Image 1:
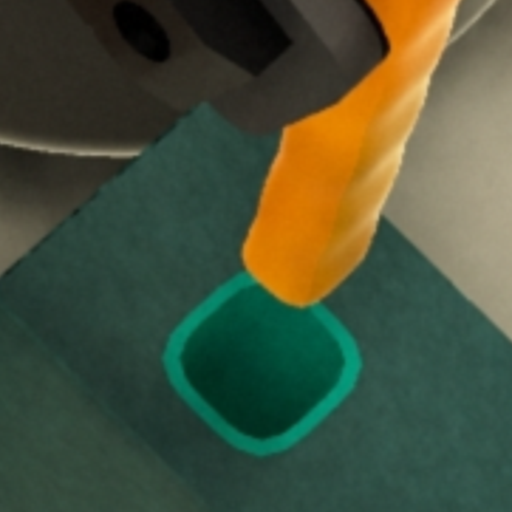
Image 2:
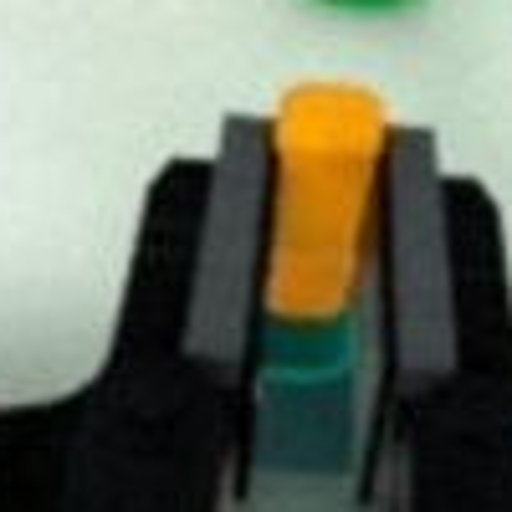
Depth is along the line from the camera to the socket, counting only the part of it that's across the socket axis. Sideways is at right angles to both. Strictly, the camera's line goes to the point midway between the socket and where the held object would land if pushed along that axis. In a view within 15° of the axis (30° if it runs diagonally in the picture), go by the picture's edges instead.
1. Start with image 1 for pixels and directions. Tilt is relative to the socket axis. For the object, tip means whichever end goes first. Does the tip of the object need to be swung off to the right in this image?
No.

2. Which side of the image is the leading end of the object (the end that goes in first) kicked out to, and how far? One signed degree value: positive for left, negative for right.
-9°

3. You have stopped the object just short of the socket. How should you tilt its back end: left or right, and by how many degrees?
Right, 9°

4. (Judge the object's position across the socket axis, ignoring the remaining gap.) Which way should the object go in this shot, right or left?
It should go right.

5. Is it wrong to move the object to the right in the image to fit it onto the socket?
No

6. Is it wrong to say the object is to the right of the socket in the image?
Yes
